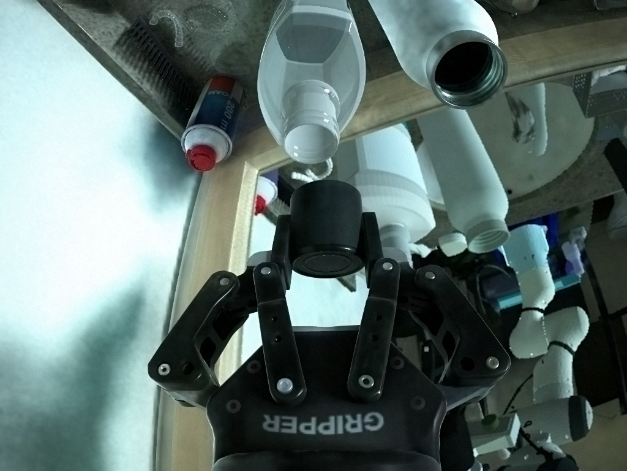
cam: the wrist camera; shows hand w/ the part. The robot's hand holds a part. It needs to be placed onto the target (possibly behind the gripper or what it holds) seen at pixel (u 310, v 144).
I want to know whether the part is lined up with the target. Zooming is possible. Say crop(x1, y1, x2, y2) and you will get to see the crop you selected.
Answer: crop(220, 80, 440, 300)
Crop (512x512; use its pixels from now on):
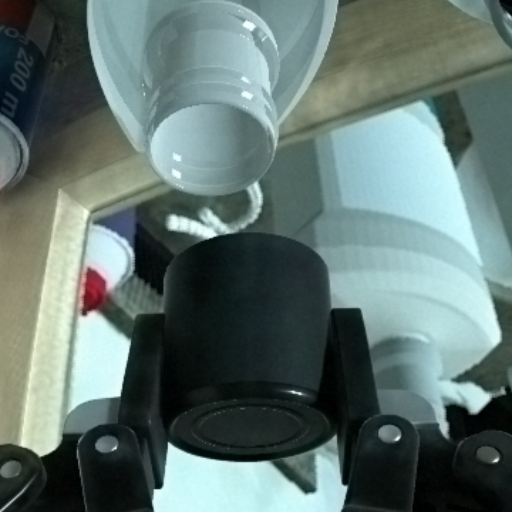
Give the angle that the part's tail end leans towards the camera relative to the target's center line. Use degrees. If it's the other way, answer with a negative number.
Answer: -5
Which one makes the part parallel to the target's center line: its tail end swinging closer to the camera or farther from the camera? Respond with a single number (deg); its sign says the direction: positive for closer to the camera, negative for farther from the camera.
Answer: 5
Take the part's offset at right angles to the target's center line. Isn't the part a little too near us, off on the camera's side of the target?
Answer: No
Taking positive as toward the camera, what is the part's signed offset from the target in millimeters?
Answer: -14.5 mm
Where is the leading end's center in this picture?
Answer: (246, 281)
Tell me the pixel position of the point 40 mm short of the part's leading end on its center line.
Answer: (249, 429)
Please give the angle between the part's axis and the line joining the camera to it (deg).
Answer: 56 degrees
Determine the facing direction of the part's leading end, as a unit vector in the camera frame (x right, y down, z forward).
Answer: [0.00, -0.88, 0.47]
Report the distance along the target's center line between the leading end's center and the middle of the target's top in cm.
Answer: 3.27 cm
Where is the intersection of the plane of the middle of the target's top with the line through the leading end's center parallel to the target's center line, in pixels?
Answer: (242, 189)
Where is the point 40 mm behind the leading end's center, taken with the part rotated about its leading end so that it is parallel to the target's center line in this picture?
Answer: (252, 423)
